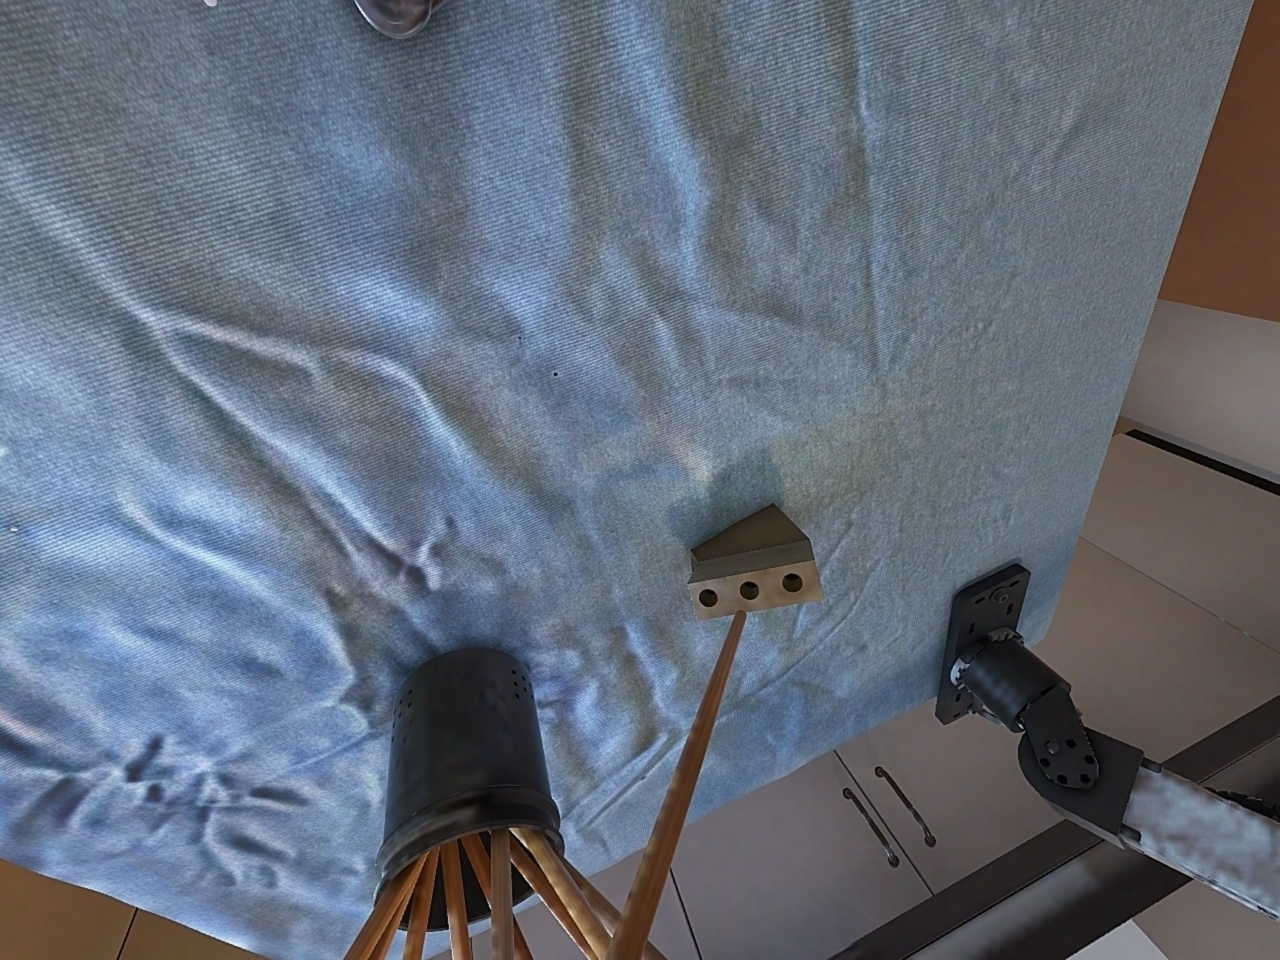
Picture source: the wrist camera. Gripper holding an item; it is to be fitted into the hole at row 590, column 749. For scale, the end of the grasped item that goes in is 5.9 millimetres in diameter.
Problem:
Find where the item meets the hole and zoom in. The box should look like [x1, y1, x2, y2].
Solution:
[690, 570, 790, 670]
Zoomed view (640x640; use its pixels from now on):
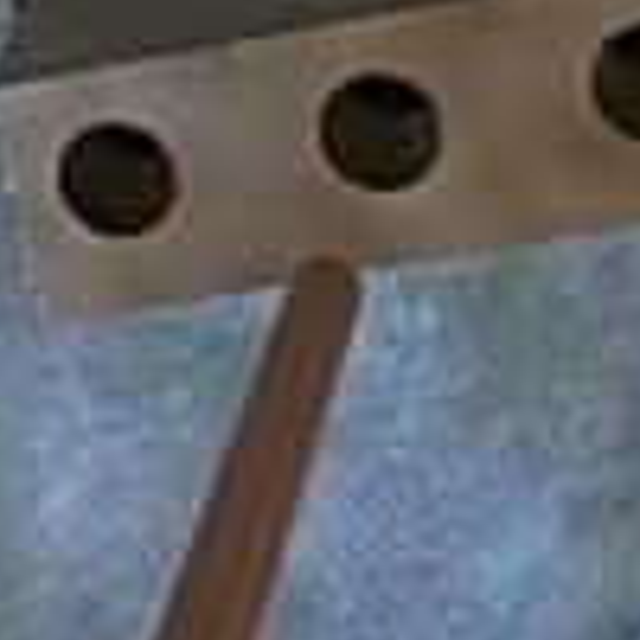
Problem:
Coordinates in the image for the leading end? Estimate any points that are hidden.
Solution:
(329, 282)
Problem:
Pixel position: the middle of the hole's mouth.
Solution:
(380, 132)
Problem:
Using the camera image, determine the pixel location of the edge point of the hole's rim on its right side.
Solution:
(443, 145)
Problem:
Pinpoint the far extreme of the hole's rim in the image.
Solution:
(371, 191)
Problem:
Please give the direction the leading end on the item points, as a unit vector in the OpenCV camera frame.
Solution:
[0.34, -0.25, 0.91]
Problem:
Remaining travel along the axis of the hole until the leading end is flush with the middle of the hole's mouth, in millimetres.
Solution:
12 mm
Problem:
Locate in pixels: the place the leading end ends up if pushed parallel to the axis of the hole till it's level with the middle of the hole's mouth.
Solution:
(338, 225)
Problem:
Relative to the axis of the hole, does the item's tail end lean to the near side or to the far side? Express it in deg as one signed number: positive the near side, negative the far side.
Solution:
-7.3
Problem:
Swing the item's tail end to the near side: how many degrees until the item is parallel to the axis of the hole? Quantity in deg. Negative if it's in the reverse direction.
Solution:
7.3
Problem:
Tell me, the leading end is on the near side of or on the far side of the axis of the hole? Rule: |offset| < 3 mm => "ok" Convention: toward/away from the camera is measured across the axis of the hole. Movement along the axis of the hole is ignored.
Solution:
far side
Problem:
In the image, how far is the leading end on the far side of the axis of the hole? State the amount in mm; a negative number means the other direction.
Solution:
8
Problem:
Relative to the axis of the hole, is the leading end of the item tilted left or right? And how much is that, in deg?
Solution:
right, 4.7°
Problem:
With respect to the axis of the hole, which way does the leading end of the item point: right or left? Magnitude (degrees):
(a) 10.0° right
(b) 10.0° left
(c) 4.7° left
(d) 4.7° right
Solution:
d
